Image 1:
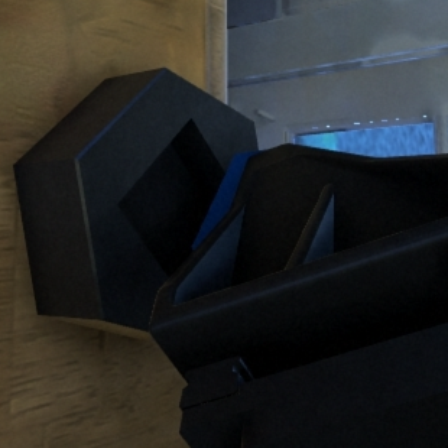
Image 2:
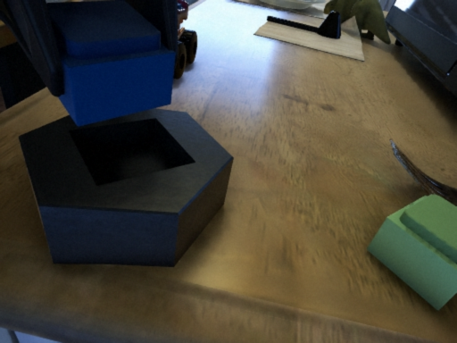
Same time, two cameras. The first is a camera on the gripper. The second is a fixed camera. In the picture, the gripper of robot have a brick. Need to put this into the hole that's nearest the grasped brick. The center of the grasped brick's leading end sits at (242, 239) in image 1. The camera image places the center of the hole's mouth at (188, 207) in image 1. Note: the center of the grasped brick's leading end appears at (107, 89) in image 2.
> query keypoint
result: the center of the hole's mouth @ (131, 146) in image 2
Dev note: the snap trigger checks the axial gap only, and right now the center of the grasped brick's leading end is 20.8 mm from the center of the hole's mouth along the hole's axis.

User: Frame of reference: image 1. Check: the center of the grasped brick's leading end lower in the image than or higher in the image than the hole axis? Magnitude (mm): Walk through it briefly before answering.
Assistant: Leading end at (242, 239), hole at (188, 207)
Gap along the axis ≈ 20.8 mm
Pushed straight in, it lands at (186, 239)
Its miss has a component of 31.9 px down in the image
Scale that way ≈ 3.62 px/mm
Offset = 31.9 / 3.62 = 8.8 mm
Answer: Lower, 8.8 mm
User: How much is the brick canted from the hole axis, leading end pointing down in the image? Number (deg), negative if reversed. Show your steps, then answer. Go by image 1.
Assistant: Leading end at (242, 239)
10 mm back along its center line: (275, 236)
If it were straight, that would be at (272, 239)
The difference has a component of 2.4 px up in the image
At about 3.97 px/mm, that's 2.4 / 3.97 = 0.6 mm
Its rear end leans asin(0.6 / 10) = 3° that way, so its leading end points down in the image
Answer: 3
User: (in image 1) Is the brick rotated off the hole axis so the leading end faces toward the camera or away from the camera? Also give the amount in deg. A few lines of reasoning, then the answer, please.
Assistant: Leading end at (242, 239)
10 mm back along its center line: (275, 236)
If it were straight, that would be at (272, 239)
The difference has a component of 3.5 px away from the camera
At about 2.46 px/mm, that's 3.5 / 2.46 = 1.4 mm
Its rear end leans asin(1.4 / 10) = 8° that way, so its leading end points toward the camera
Answer: Toward, 8 deg
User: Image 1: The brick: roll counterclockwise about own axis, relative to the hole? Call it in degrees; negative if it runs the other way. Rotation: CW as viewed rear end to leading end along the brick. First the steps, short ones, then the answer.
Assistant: Across its leading end, its midline runs from (221, 289) to (261, 194)
Matched to the hole, that would run from (218, 285) to (263, 198)
So it's rolled about 5° counterclockwise
Answer: 5
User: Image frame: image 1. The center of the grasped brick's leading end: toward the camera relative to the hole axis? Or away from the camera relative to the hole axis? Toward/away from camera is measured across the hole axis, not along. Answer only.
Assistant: Toward
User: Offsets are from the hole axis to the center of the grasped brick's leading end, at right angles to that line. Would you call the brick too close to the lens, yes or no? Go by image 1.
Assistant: Yes
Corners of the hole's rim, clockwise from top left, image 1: (191, 117), (248, 211), (186, 302), (116, 203)
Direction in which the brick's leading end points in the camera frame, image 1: [-0.88, 0.15, 0.44]
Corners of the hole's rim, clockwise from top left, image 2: (68, 130), (156, 117), (196, 162), (95, 186)
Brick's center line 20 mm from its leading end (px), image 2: (102, 31)
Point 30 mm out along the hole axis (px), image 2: (129, 69)
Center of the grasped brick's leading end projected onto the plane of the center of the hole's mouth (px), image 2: (110, 139)
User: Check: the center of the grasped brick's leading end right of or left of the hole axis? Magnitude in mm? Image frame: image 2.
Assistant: Left, 7.5 mm
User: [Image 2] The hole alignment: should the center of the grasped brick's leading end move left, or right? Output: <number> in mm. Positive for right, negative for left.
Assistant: 7.5
